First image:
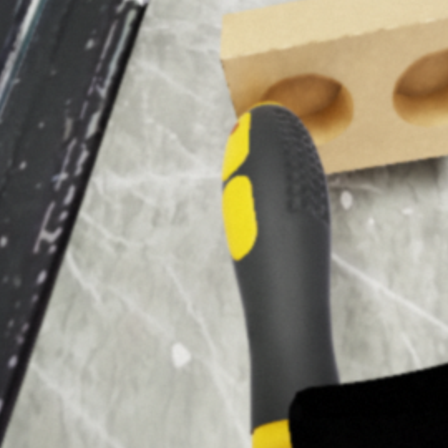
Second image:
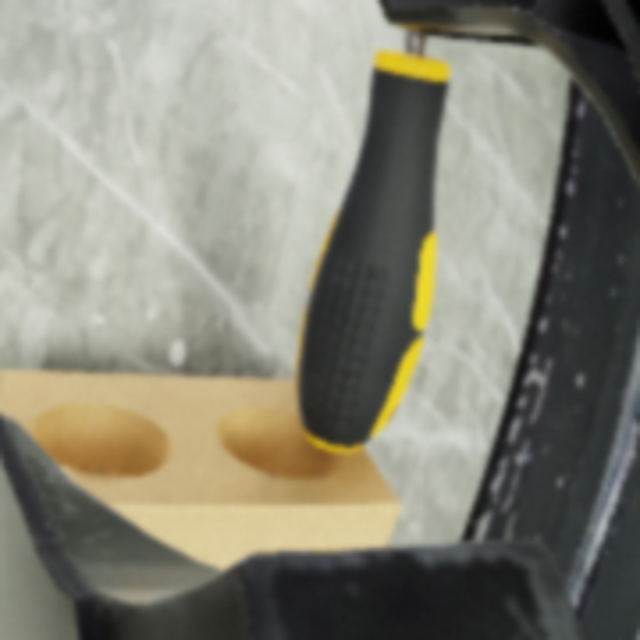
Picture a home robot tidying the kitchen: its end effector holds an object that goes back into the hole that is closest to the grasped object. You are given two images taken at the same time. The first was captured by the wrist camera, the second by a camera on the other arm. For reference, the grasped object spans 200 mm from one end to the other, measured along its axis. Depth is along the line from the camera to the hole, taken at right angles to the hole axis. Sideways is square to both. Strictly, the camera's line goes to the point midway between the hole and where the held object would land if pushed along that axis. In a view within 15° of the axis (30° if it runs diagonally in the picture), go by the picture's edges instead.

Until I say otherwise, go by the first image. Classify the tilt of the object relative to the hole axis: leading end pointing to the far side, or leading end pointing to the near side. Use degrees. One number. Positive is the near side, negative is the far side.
2
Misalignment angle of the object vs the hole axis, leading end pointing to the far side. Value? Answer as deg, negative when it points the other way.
-2
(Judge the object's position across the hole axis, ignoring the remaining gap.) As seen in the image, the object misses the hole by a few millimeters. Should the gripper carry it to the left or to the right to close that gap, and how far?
To the right, 14 mm
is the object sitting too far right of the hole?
no
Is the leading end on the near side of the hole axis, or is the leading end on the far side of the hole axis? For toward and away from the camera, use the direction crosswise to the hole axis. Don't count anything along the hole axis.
near side
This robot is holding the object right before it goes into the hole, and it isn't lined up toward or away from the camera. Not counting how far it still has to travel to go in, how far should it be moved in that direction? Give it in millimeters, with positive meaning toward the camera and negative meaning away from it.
-2 mm
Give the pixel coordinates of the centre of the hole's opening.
(305, 113)
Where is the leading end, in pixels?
(267, 119)
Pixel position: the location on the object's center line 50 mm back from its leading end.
(279, 231)
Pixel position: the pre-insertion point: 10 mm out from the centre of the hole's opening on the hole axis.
(308, 130)
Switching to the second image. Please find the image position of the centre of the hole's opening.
(281, 441)
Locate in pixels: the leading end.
(333, 438)
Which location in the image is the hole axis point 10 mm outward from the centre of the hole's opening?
(290, 410)
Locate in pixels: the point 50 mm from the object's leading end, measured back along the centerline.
(378, 263)
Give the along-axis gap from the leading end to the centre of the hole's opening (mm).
3 mm
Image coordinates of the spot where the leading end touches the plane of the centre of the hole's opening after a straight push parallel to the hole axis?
(330, 447)
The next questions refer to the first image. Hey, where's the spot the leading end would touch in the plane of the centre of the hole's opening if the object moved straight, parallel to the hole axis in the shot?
(266, 114)
